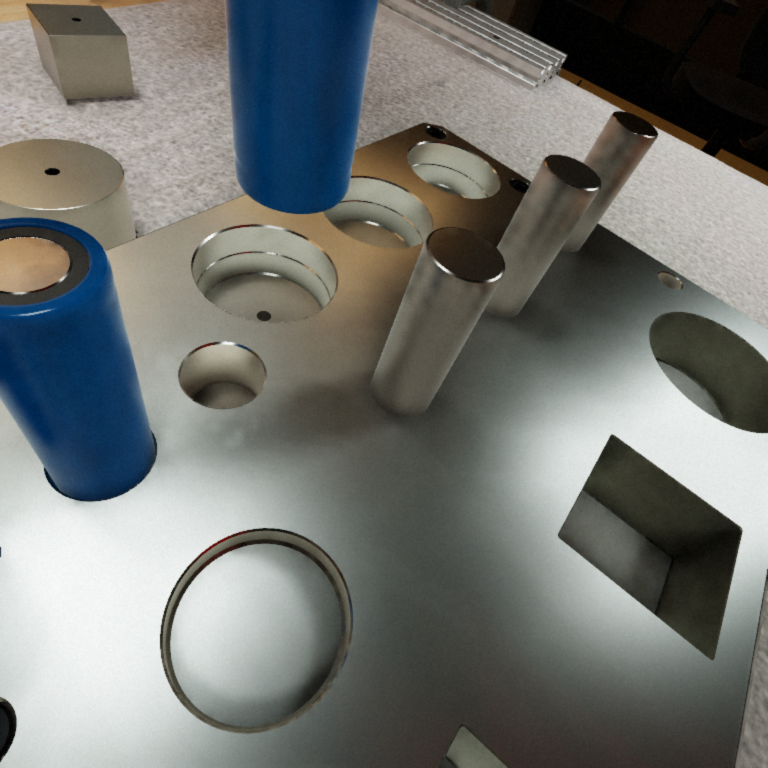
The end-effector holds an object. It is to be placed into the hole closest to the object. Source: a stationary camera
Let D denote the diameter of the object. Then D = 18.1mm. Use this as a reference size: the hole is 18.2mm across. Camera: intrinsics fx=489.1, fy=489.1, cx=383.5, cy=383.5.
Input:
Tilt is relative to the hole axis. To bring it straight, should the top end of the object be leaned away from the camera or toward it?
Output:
Lean it 3 degrees away from the camera.
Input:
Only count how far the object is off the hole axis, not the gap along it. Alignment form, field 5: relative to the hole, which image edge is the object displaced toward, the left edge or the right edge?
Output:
Right edge
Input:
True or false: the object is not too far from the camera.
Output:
False
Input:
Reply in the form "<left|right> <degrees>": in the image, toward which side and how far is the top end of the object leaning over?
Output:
left 3
